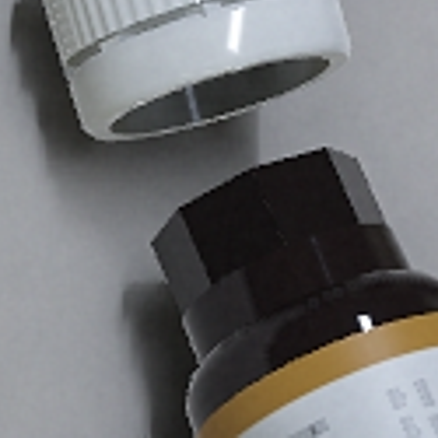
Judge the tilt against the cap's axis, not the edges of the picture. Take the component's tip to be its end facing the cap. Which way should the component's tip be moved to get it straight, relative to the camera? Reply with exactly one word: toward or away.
toward
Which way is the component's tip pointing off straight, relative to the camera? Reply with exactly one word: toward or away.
away
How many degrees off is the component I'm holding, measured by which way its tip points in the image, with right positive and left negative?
-7°
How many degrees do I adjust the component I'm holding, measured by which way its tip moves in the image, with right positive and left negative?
7°
